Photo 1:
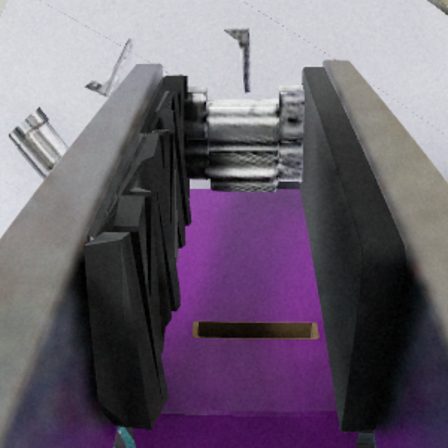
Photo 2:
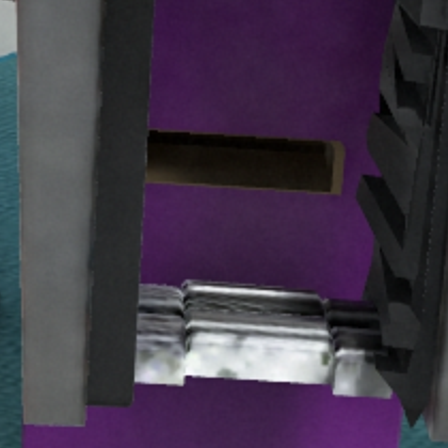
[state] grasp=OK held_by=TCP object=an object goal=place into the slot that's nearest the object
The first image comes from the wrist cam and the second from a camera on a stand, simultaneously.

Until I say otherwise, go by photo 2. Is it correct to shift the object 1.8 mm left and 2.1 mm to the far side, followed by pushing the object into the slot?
No. That move goes the wrong way. Tilt the object's back end 6 degrees to the far side, pivoting on its leading end. Shift the object 1.8 mm left and 2.1 mm to the near side. Then push it straight in.

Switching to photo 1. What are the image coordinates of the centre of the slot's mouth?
(255, 330)

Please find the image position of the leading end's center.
(244, 189)

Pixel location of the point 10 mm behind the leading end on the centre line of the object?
(243, 127)

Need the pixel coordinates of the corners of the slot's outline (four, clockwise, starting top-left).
(198, 321), (311, 323), (314, 338), (196, 337)

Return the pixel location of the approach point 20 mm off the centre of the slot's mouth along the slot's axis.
(258, 220)

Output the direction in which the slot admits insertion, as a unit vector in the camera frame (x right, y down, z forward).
[0.01, 0.92, 0.39]

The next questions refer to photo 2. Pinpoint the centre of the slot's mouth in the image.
(217, 160)

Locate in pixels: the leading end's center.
(248, 298)

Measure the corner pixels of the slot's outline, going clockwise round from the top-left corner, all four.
(103, 127), (335, 142), (331, 192), (100, 177)

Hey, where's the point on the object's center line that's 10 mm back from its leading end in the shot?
(255, 342)

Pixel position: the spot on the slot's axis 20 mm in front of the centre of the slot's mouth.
(220, 251)

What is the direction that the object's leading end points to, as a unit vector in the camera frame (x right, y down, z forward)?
[-0.05, -0.25, 0.97]

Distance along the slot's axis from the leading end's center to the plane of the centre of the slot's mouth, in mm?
24.0 mm

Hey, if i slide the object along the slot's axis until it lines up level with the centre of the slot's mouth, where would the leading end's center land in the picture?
(241, 183)

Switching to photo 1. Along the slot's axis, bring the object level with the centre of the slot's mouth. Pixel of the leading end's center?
(242, 323)
